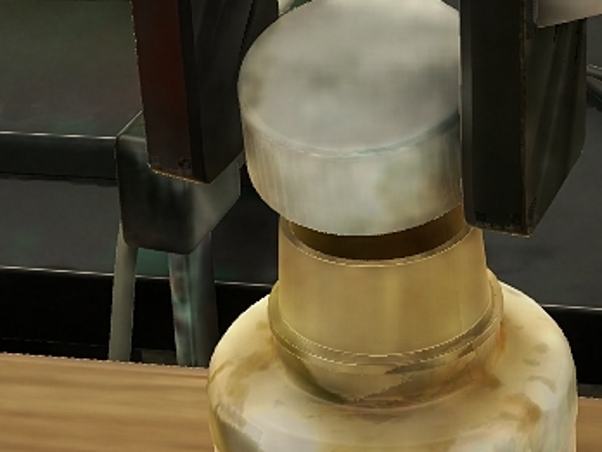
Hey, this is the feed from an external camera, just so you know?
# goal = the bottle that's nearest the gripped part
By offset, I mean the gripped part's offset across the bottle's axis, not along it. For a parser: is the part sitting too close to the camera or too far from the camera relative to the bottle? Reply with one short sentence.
It is too close to the camera.
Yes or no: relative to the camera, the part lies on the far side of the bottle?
No
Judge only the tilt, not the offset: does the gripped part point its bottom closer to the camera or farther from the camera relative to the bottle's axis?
farther
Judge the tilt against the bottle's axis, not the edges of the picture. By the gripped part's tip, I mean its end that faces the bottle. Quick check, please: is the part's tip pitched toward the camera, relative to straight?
No
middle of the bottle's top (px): [378, 212]
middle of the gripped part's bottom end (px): [373, 146]
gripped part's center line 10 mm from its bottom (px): [361, 79]
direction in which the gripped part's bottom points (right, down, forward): [0.18, 0.76, 0.62]
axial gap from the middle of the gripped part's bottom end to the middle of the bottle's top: 9.2 mm
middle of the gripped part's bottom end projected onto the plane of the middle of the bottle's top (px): [378, 220]
